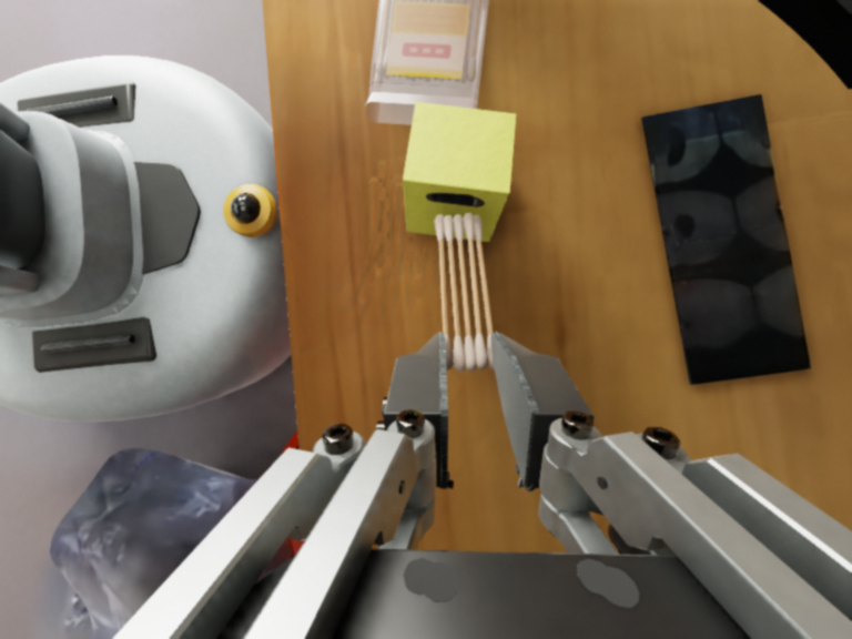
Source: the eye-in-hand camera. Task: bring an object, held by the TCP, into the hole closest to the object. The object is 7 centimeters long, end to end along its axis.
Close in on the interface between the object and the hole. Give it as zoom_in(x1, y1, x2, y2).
zoom_in(300, 130, 580, 410)
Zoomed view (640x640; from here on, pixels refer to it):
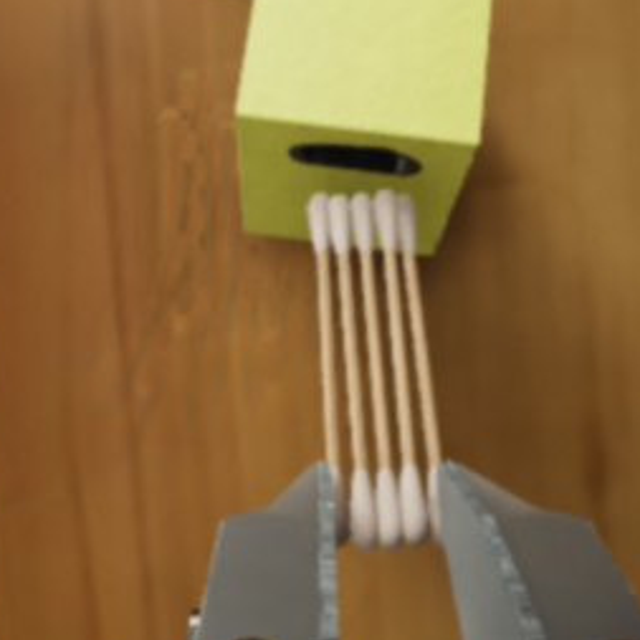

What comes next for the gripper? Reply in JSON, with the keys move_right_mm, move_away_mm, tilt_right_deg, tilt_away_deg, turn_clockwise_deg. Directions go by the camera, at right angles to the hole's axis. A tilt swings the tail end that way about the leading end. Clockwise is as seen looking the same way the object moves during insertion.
{"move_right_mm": -1.8, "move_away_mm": -1.4, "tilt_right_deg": -9, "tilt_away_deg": 8, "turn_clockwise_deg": 0}

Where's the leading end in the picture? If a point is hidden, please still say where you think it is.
(360, 193)

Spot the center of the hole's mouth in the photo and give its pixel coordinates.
(355, 157)

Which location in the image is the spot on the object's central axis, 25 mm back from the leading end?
(369, 305)

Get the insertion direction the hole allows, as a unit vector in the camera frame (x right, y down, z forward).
[0.13, -0.96, 0.25]

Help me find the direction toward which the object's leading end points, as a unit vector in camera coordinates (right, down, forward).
[-0.03, -0.92, 0.39]

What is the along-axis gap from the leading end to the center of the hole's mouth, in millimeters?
6.6

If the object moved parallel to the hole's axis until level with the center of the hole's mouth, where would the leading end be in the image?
(364, 162)

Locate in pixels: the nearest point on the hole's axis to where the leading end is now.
(351, 188)
